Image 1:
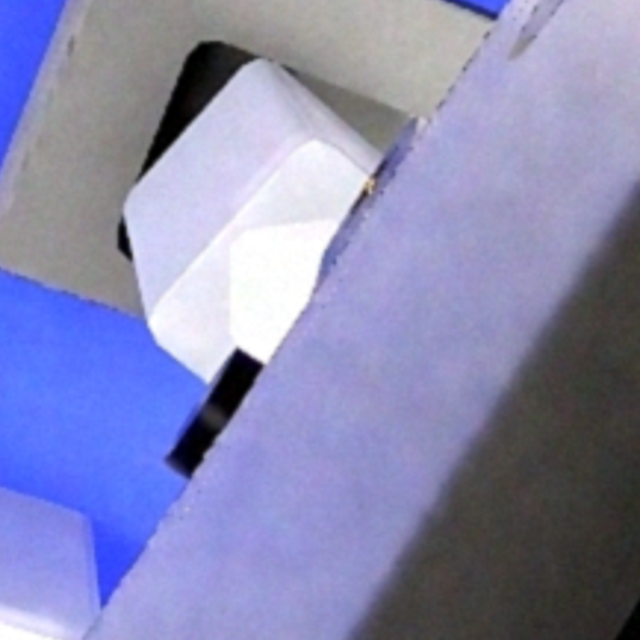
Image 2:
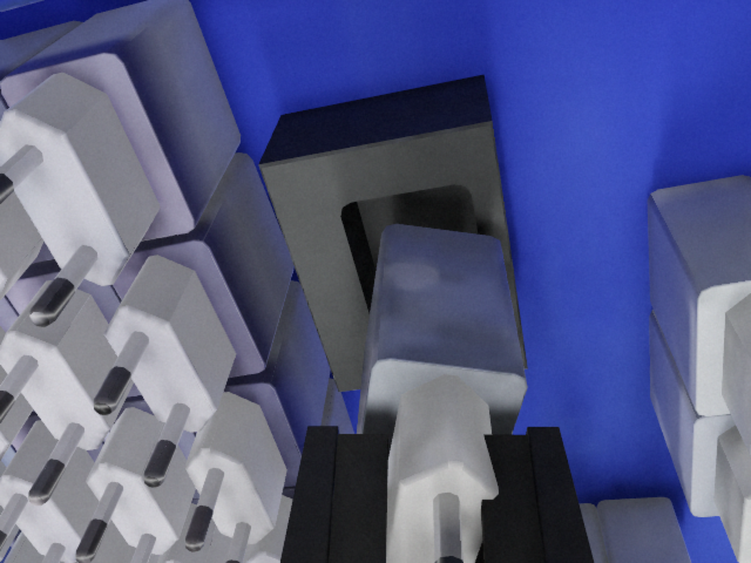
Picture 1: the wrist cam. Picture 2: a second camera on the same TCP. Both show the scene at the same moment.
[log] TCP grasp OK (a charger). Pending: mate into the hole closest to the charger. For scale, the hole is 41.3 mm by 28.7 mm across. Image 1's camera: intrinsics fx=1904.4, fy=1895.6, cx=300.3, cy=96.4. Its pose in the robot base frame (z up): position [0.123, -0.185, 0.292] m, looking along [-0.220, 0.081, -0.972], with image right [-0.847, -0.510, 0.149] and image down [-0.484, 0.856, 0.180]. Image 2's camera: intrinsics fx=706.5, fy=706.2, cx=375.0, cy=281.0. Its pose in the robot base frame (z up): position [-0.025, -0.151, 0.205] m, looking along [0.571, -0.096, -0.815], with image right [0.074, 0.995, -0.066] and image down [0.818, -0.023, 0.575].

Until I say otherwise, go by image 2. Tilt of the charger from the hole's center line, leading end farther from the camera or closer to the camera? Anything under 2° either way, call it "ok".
ok
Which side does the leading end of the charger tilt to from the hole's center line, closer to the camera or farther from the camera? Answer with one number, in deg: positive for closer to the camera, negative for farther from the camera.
0
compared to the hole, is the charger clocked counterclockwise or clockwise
clockwise
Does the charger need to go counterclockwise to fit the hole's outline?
Yes
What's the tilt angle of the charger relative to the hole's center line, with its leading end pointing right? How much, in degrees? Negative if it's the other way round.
-1
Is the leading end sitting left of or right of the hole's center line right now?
right
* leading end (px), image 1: [306, 230]
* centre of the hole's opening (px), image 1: [311, 202]
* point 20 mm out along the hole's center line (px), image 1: [339, 244]
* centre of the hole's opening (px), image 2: [420, 272]
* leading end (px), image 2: [428, 301]
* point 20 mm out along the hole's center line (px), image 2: [419, 327]
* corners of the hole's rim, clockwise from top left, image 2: [337, 204], [469, 181], [495, 333], [379, 348]
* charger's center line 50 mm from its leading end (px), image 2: [433, 485]
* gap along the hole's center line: 9.5 mm
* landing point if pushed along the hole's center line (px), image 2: [429, 276]
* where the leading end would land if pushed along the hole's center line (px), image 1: [294, 211]
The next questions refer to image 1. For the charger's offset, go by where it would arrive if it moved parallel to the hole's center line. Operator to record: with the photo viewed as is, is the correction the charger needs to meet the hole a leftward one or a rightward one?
Rightward
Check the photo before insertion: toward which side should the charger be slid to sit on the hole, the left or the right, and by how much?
The right, 2.0 mm
